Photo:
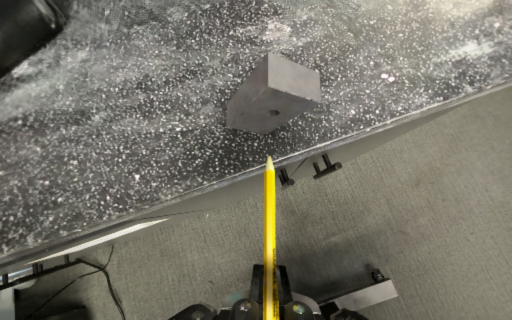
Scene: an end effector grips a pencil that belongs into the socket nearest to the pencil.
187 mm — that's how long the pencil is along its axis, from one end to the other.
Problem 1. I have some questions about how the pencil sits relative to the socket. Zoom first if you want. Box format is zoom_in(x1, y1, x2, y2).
zoom_in(230, 90, 370, 230)
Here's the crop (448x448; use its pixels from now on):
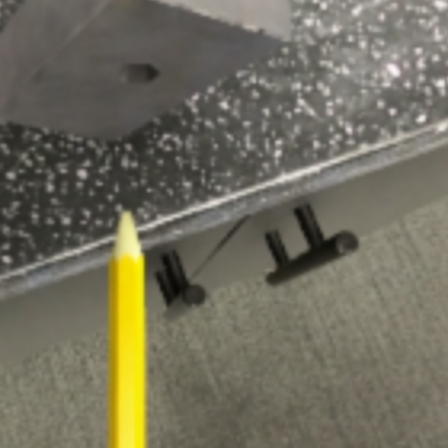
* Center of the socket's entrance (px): (136, 73)
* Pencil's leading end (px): (126, 210)
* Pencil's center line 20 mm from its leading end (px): (126, 301)
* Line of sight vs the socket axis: 65°
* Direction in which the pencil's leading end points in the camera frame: [0.01, -0.99, 0.16]
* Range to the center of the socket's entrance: 14.4 cm
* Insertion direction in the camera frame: [0.01, -0.98, 0.20]
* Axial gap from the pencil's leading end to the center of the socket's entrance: 30.5 mm
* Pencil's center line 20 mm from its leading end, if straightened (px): (126, 301)
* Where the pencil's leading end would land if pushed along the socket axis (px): (126, 81)
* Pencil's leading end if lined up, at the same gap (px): (137, 206)
